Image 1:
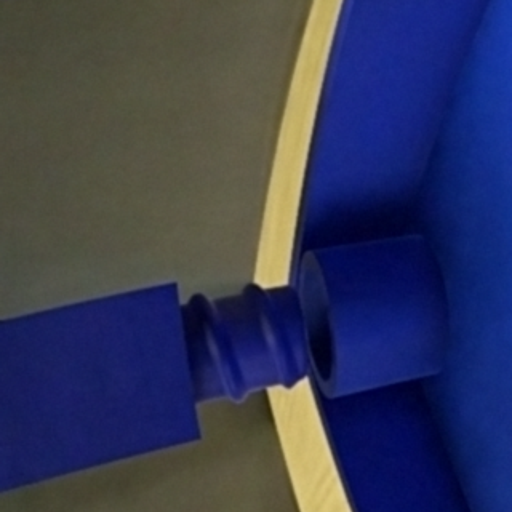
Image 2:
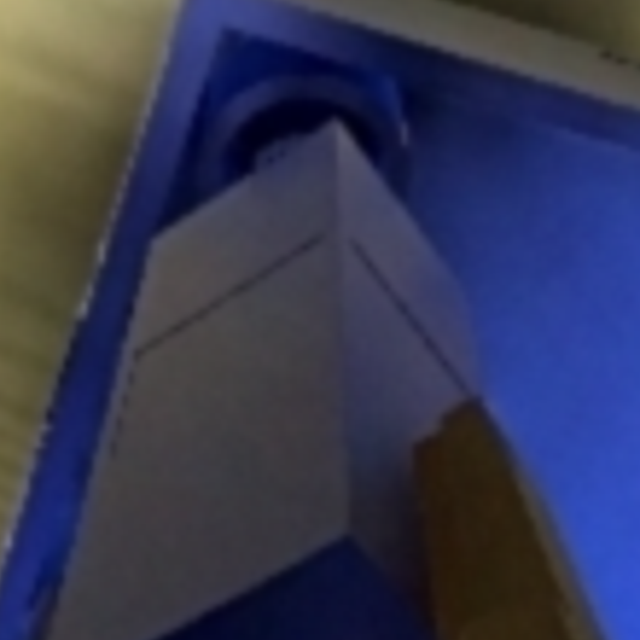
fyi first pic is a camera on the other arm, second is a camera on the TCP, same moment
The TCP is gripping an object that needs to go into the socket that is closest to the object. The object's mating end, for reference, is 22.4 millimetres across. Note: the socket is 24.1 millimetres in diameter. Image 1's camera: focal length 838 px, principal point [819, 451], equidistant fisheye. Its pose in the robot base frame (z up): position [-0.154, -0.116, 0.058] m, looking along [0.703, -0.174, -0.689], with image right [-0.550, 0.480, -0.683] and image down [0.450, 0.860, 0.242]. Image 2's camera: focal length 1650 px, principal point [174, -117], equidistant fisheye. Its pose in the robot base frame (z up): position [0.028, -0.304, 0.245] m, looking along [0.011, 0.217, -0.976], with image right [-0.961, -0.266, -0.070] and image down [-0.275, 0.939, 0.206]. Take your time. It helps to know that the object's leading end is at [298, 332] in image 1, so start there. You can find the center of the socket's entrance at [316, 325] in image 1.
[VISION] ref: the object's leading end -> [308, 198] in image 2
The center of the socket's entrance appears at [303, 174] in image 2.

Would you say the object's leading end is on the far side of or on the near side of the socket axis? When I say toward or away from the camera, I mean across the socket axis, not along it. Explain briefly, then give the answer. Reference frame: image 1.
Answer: Image 1: leading end at [298, 332], socket at [316, 325]
Image 2: leading end at [308, 198], socket at [303, 174]
Let g be the gap along the axis, d the offset away from image 1's camera, and s the offset downward in image 1
s ≈ 0.7 mm
In image 1 it looks 4.2 mm out along the axis: 0.98 g + 0.21 d = 4.2
In image 2 it looks 3.5 mm out along the axis: 0.37 g - 0.72 d + 0.59 s = 3.5
Solving: g = 4.7 mm, d = -1.9 mm
Answer: near side

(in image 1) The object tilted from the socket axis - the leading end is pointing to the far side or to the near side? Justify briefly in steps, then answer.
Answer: If it were straight, the object would be seen about 79° from end-on
It's seen about 81° from end-on
Its rear end leans 81 - 79 = 2° to the far side, so its leading end points to the near side
Answer: near side

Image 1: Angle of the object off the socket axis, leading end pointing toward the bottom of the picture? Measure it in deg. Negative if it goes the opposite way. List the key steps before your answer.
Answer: Leading end at [298, 332]
50 mm back along its center line: [73, 381]
If it were straight, that would be at [72, 385]
The difference has a component of 3.7 px toward the top of the picture
At about 5.19 px/mm, that's 3.7 / 5.19 = 0.7 mm
Its rear end leans asin(0.7 / 50) = 1° that way, so its leading end points toward the bottom of the picture
Answer: 1
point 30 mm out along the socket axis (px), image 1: [183, 354]
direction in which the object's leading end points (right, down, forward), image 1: [0.71, -0.22, 0.67]
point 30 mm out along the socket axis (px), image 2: [304, 260]
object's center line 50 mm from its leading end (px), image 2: [305, 348]
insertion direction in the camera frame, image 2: [0.07, -0.21, 0.98]
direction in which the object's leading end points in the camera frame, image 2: [0.08, -0.17, 0.98]
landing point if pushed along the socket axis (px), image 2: [308, 186]
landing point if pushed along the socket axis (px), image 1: [319, 327]
